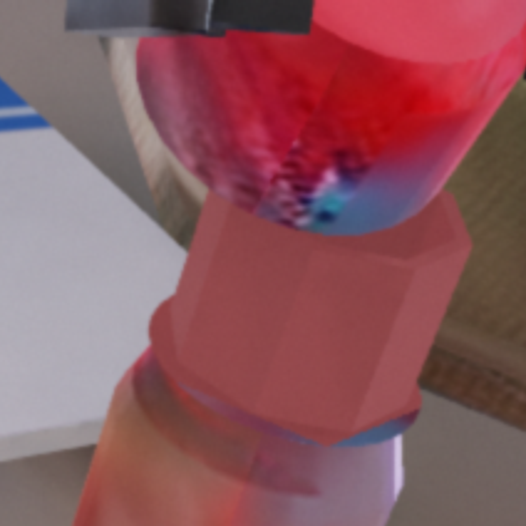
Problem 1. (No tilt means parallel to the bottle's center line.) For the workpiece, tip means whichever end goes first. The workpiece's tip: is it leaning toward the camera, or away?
away

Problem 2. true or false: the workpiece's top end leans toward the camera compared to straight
true

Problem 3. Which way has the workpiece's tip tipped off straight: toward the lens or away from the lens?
Away from the lens, by 20.0°.

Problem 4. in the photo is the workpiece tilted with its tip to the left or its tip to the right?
left

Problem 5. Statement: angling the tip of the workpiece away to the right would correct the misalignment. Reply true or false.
true

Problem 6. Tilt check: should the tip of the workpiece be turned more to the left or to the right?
right

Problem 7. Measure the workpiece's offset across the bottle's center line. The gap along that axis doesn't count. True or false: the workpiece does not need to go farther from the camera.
False

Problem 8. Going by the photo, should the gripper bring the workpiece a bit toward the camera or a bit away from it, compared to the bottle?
A bit away from the camera, 3.4 mm.

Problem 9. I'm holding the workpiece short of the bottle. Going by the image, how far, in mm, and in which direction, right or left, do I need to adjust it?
7.0 mm, right
